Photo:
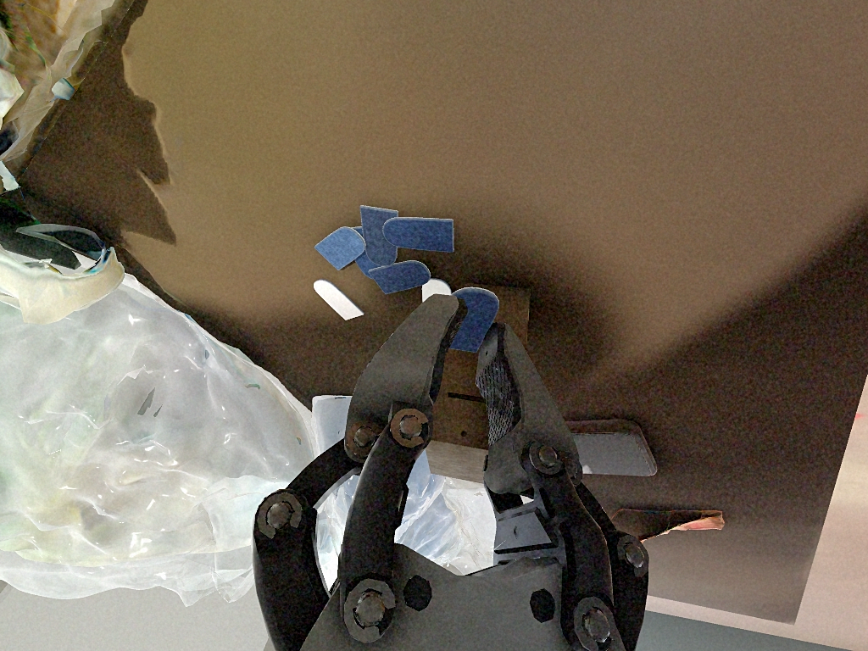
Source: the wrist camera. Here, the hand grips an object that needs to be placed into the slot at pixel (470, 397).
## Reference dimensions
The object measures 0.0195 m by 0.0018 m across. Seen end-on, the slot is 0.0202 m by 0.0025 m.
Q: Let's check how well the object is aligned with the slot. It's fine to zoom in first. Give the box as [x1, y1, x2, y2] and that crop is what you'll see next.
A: [350, 200, 560, 410]
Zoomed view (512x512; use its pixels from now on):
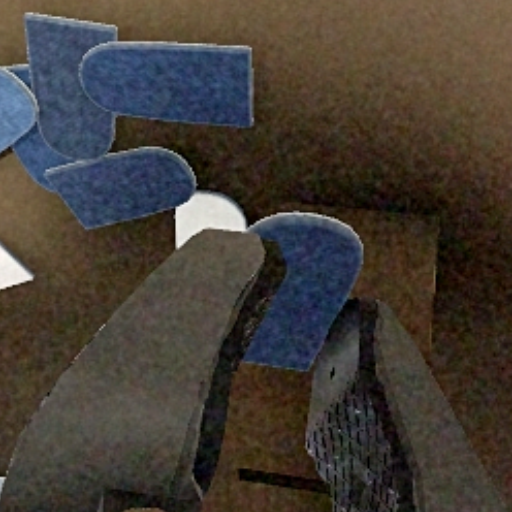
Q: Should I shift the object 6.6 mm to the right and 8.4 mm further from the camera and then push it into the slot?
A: Not yet. That move goes the wrong way. Tilt the object's tail end 15.1° to the left and 5.8° further from the camera, pivoting on its leading end. Twist it 9.0° clockwise, as seen from its tail end. Shift the object 6.6 mm to the right and 8.4 mm nearer to the camera. Then slide it straight in.
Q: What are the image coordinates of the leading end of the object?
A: (250, 359)
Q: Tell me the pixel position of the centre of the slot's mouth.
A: (292, 482)
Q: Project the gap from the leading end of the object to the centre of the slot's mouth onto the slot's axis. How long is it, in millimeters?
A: 25.9 mm
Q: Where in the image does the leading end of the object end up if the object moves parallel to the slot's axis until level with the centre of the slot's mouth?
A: (254, 442)
